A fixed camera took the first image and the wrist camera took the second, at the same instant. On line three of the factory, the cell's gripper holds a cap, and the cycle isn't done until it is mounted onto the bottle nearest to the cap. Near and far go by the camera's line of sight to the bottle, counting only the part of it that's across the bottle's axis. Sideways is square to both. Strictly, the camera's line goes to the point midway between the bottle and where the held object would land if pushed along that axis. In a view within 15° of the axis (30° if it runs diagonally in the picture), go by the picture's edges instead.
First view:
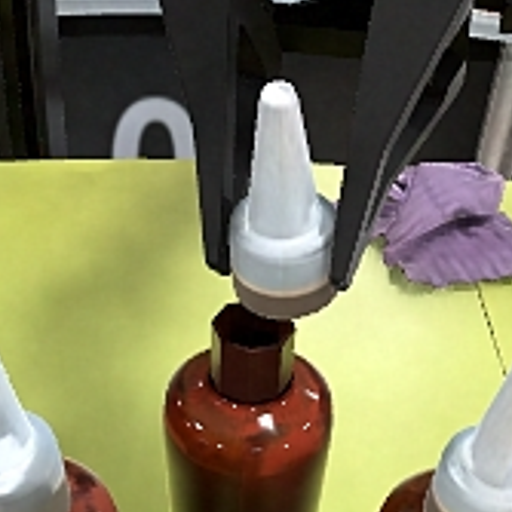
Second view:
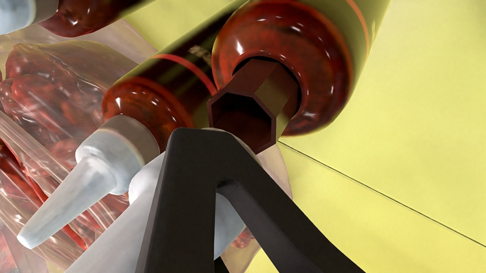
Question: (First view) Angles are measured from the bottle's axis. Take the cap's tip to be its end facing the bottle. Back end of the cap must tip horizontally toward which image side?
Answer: Right

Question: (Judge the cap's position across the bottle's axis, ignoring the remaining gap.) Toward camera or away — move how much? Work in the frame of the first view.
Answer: 3 mm toward the camera.

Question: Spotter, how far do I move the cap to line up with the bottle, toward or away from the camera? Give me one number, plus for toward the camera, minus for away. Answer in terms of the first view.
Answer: +3 mm

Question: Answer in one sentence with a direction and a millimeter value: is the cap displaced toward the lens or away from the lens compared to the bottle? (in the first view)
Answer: It is displaced 3 mm away from the lens.

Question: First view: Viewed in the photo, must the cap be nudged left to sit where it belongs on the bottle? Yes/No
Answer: Yes

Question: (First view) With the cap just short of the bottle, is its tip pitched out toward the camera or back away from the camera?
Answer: Back away from the camera

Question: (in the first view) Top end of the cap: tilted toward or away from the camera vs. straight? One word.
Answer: toward

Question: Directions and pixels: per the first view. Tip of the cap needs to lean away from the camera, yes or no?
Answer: No
